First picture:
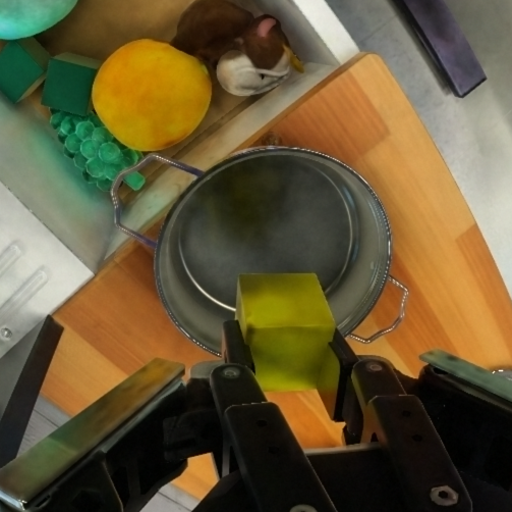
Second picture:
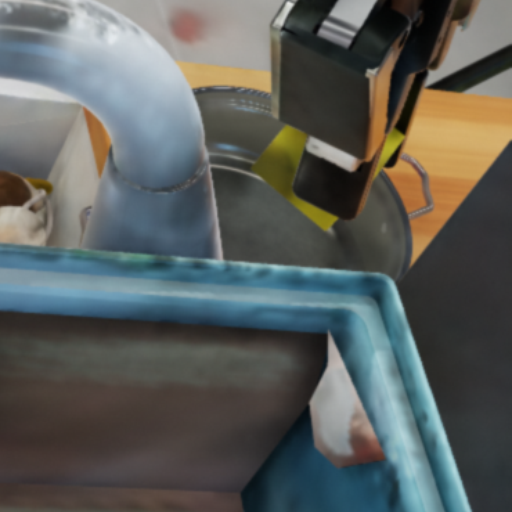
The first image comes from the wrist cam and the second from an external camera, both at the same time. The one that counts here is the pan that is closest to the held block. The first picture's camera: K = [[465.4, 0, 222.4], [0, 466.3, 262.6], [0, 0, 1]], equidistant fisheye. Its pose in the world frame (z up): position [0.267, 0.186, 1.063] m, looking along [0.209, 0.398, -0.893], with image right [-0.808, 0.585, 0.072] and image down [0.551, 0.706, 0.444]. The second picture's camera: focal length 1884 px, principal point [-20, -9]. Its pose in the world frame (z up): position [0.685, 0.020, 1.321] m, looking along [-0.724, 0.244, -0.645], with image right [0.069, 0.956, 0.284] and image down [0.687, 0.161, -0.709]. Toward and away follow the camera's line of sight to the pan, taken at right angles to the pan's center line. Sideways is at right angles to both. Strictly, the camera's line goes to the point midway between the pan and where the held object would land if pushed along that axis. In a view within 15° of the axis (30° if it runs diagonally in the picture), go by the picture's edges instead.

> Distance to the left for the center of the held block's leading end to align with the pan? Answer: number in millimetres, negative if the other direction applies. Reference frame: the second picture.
5.7
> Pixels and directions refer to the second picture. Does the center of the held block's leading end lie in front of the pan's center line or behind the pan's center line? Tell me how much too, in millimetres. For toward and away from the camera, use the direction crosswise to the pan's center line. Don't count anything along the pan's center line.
In front, 5.2 mm
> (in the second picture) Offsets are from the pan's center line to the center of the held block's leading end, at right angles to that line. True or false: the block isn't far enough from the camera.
True
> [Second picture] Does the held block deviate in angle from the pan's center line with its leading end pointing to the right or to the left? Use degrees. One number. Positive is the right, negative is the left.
-7
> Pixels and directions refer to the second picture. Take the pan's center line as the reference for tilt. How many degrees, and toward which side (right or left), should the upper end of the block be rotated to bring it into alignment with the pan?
7° to the left
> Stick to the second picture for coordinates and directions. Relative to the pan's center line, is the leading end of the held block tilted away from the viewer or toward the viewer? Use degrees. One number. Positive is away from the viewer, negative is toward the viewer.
0
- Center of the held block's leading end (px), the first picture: [273, 306]
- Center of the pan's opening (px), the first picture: [278, 268]
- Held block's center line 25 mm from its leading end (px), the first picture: [284, 353]
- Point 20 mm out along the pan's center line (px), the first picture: [287, 293]
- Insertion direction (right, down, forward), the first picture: [-0.07, -0.44, 0.89]
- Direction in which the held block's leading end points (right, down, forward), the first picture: [-0.07, -0.55, 0.83]
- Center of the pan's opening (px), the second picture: [272, 196]
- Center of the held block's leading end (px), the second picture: [305, 178]
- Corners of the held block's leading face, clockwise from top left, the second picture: [285, 125], [359, 186], [325, 232], [248, 169]
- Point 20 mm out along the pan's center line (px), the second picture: [296, 156]
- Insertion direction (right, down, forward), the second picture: [-0.28, 0.71, 0.65]
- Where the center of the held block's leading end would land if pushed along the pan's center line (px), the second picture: [282, 214]
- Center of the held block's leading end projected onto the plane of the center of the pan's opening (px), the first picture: [265, 282]
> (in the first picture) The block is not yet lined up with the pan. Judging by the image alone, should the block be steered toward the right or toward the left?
Toward the right
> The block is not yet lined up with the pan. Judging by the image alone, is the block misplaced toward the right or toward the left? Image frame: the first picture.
Toward the left
